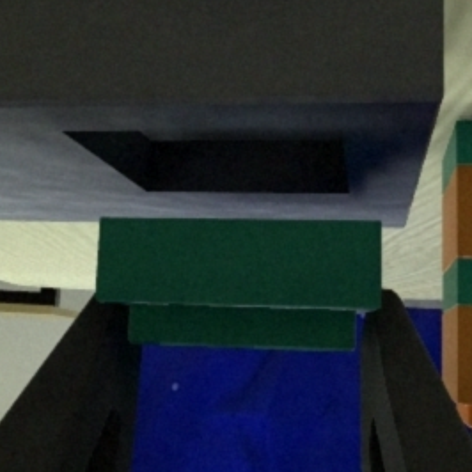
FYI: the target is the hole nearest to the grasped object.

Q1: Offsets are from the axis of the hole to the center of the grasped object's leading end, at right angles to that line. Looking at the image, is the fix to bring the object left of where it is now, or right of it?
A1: The fix is to bring it left.
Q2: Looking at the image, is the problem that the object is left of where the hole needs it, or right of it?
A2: It's right of it.
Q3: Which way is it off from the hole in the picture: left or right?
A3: Right
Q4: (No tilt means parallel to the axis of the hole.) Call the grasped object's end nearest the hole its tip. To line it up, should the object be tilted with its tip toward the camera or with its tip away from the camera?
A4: Tilt it 2° with its tip away from the camera.
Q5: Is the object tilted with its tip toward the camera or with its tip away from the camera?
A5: It's tilted 2° with its tip toward the camera.
